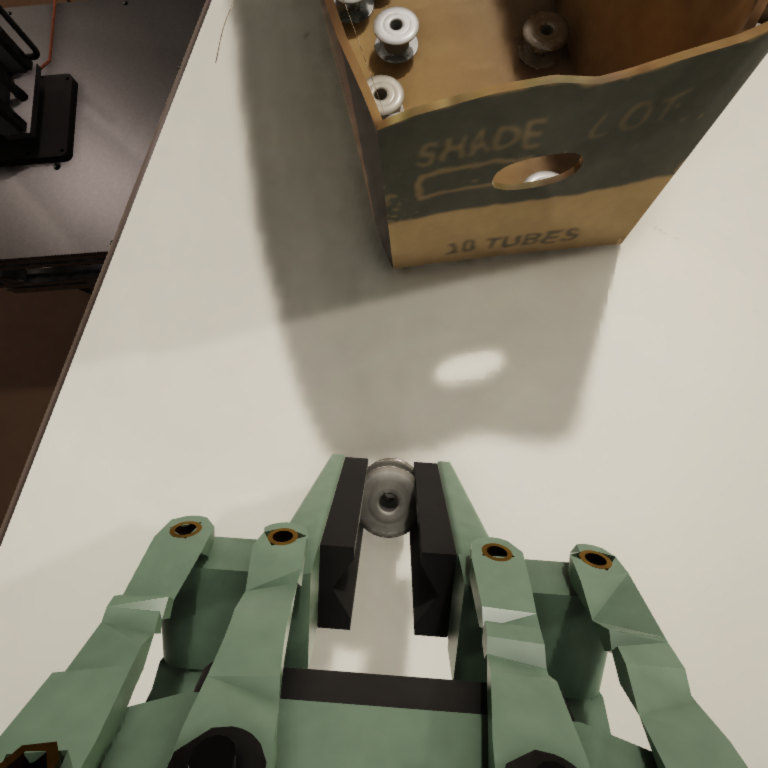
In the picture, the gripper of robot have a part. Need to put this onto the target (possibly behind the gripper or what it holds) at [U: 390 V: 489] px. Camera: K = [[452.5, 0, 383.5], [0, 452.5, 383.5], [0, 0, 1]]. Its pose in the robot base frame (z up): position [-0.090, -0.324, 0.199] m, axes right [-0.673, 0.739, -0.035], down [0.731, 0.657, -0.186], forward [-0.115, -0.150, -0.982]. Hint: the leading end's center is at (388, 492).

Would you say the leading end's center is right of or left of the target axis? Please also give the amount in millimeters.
0.5 mm left

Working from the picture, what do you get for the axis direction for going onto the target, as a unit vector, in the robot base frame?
[0.00, 0.00, -1.00]

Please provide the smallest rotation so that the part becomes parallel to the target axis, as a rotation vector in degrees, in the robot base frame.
[9, -8, 0]

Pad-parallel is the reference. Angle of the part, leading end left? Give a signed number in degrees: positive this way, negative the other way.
0

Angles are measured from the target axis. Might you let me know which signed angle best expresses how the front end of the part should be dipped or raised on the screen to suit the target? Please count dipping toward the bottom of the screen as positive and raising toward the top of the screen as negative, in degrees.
+12°

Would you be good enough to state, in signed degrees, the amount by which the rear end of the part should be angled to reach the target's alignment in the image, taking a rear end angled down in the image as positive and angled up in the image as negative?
-12°
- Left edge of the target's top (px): (359, 489)
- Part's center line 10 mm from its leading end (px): (388, 501)
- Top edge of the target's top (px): (390, 457)
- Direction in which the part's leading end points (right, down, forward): [0.01, -0.02, 1.00]
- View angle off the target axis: 3 degrees
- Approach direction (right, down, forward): [0.03, 0.19, 0.98]

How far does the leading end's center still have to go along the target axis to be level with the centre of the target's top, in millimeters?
Can't tell exactly when looking along the axis: probably 0 to 16 mm. A side view would help.
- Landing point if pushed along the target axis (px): (389, 491)
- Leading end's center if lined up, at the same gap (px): (390, 490)
